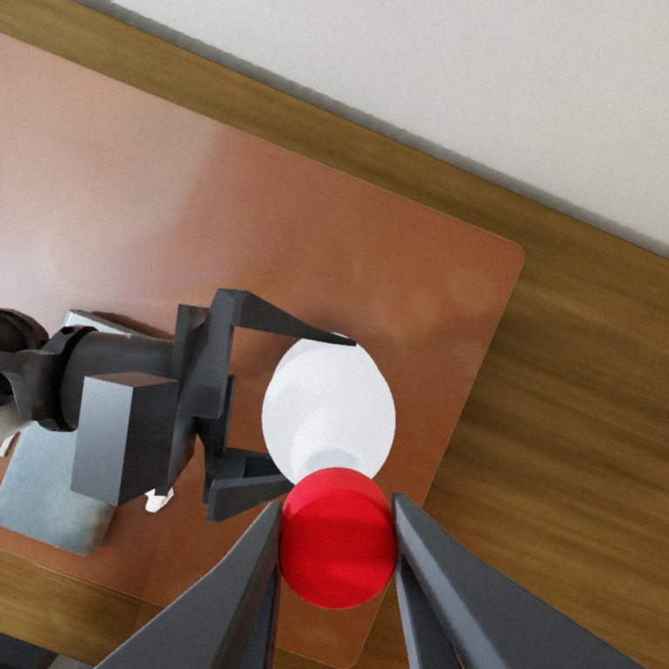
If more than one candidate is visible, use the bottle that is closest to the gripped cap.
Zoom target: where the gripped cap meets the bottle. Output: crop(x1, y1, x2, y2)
crop(220, 380, 430, 590)
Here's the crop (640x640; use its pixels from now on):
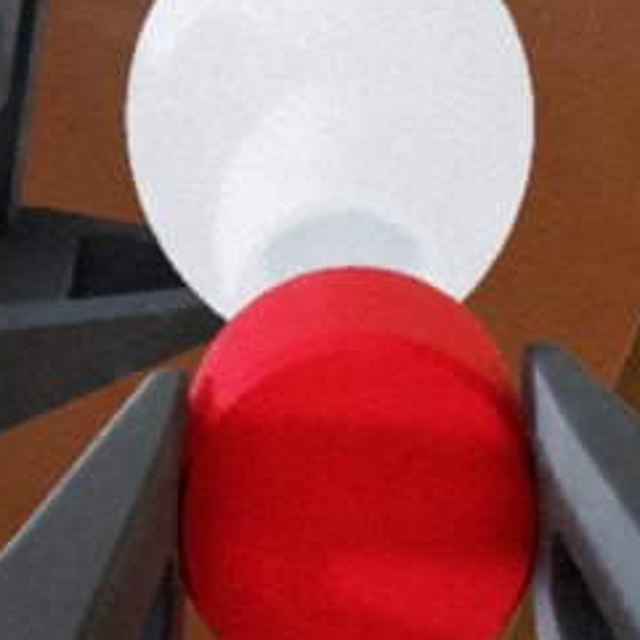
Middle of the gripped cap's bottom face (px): (352, 428)
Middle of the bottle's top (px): (344, 308)
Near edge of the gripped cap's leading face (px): (341, 264)
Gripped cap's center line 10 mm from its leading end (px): (356, 487)
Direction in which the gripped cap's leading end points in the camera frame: [-0.03, -0.03, 1.00]
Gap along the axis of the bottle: 20 mm
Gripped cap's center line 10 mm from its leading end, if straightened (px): (357, 487)
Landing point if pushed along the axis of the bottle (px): (346, 336)
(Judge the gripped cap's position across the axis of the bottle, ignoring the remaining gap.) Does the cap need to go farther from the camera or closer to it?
Closer to the camera, by 3 mm.
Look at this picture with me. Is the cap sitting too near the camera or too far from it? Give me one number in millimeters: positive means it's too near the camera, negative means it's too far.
-3 mm
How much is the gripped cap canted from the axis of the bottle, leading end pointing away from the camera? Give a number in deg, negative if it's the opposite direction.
0.1
